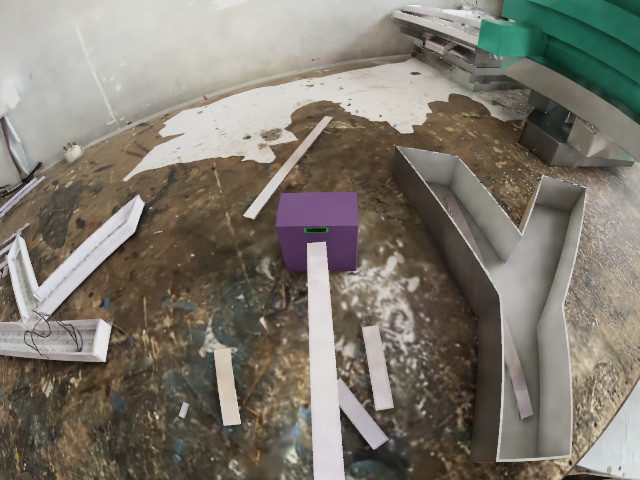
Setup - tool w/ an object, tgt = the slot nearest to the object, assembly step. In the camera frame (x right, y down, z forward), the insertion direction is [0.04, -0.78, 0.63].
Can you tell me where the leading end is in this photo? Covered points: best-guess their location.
(316, 243)

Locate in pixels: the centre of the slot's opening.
(316, 230)

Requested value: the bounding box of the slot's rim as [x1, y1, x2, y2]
[306, 228, 326, 232]

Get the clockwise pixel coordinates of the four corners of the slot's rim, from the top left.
(306, 228), (325, 228), (326, 231), (306, 232)

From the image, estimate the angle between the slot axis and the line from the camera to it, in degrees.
49.3

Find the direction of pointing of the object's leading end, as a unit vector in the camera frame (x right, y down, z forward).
[-0.04, -0.67, 0.74]

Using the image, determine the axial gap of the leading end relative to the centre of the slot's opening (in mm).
22

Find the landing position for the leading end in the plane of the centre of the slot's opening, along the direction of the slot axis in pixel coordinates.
(317, 223)

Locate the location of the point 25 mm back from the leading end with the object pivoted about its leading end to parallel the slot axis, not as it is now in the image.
(315, 269)

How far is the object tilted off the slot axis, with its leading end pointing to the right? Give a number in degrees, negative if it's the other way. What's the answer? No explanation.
-4.2

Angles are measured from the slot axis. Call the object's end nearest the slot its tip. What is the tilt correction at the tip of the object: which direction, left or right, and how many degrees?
Right, 4.2°

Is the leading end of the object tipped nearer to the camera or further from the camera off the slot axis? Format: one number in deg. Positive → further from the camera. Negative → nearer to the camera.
8.9

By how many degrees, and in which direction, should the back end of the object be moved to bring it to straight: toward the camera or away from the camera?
8.9°, away from the camera

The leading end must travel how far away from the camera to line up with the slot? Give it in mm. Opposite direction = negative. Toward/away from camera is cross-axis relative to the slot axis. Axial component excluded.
9

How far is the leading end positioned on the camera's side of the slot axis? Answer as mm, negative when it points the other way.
9
